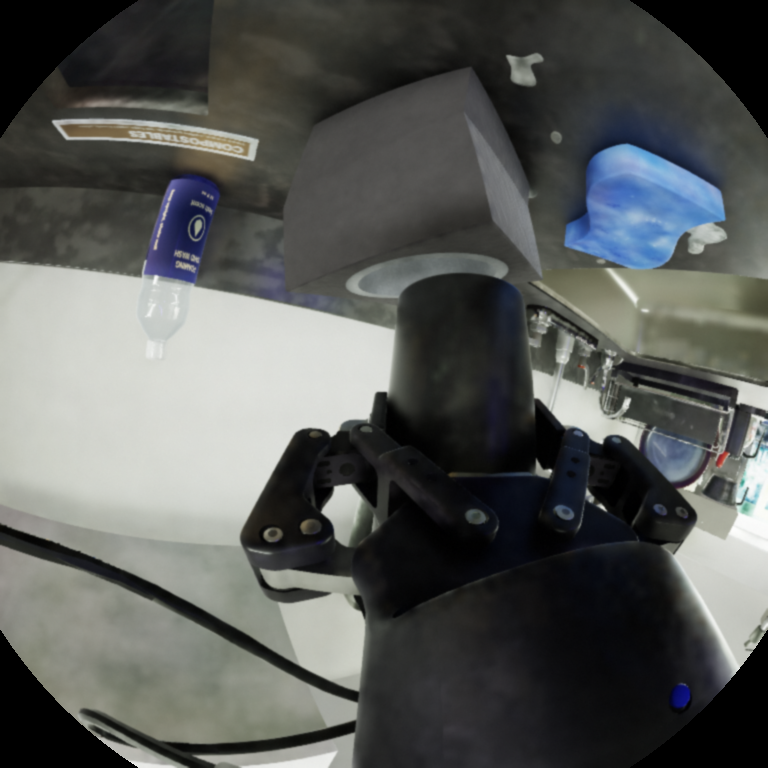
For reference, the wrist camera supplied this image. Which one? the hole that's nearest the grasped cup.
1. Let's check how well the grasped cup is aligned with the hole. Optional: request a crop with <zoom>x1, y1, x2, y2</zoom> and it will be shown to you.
<zoom>260, 170, 650, 560</zoom>
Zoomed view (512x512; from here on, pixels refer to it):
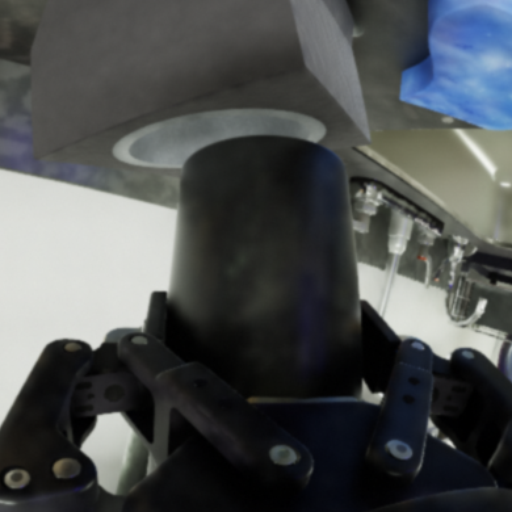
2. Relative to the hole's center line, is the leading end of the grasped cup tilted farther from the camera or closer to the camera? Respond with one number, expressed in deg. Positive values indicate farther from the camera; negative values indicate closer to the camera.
14
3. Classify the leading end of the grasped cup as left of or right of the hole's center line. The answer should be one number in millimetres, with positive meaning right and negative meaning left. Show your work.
Leading end at (263, 170), hole at (219, 144)
Gap along the axis ≈ 11.8 mm
Pushed straight in, it lands at (260, 143)
Its miss has a component of 40.2 px right
Scale that way ≈ 2.39 px/mm
Offset = 40.2 / 2.39 = 16.8 mm
Answer: 16.8
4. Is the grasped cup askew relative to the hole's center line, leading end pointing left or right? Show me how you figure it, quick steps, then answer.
Leading end at (263, 170)
50 mm back along its center line: (263, 289)
If it were straight, that would be at (275, 289)
The difference has a component of 12.4 px left
At about 2.45 px/mm, that's 12.4 / 2.45 = 5.1 mm
Its rear end leans asin(5.1 / 50) = 6° that way, so its leading end points right
Answer: right
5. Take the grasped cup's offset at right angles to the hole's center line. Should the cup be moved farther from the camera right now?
No
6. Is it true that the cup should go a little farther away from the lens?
No
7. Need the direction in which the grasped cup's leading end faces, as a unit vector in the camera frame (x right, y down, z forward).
[0.05, -0.99, 0.14]
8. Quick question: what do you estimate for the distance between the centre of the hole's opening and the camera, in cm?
17.3 cm
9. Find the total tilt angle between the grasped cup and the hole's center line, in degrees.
15
